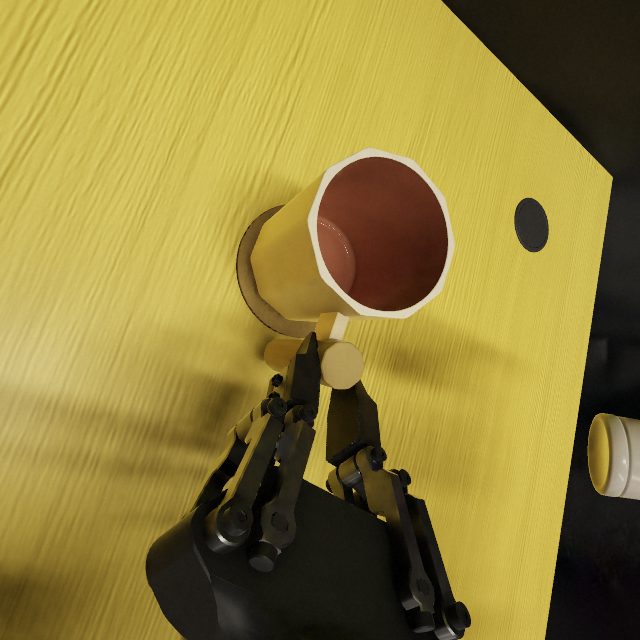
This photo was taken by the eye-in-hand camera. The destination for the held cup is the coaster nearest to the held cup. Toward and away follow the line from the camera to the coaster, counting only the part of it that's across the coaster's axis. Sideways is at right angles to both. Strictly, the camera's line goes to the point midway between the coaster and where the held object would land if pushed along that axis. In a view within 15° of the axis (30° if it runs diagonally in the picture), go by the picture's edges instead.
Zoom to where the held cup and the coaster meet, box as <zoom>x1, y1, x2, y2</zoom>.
<zoom>180, 70, 470, 360</zoom>
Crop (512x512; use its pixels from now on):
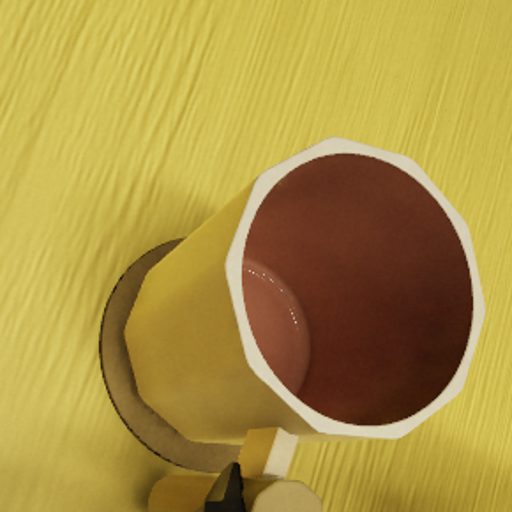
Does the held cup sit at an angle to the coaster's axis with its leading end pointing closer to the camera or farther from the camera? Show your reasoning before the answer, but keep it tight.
Leading end at [224, 345]
50 mm back along its center line: [279, 323]
If it were straight, that would be at [291, 321]
The difference has a component of 11.7 px closer to the camera
At about 2.42 px/mm, that's 11.7 / 2.42 = 4.8 mm
Its tail end leans asin(4.8 / 50) = 6° that way, so its leading end points farther from the camera
Answer: Farther
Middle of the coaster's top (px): [216, 354]
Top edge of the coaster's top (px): [176, 238]
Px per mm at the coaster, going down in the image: 2.4
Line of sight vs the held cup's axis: 24°
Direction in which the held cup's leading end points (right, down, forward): [-0.40, 0.02, 0.91]
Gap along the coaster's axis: 15.3 mm
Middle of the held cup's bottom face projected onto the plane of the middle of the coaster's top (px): [207, 351]
